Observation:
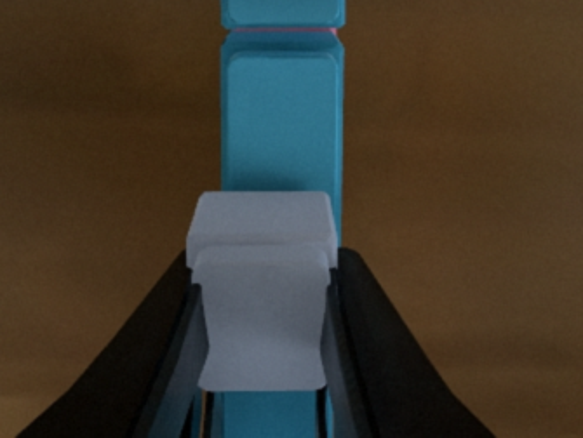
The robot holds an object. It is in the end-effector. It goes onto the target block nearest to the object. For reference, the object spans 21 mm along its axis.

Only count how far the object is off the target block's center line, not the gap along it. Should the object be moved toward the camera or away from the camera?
toward the camera
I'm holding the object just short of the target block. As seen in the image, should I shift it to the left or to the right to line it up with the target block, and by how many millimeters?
To the right, 2.6 mm
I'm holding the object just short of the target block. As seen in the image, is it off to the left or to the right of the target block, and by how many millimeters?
To the left, 2.6 mm
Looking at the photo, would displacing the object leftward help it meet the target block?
No
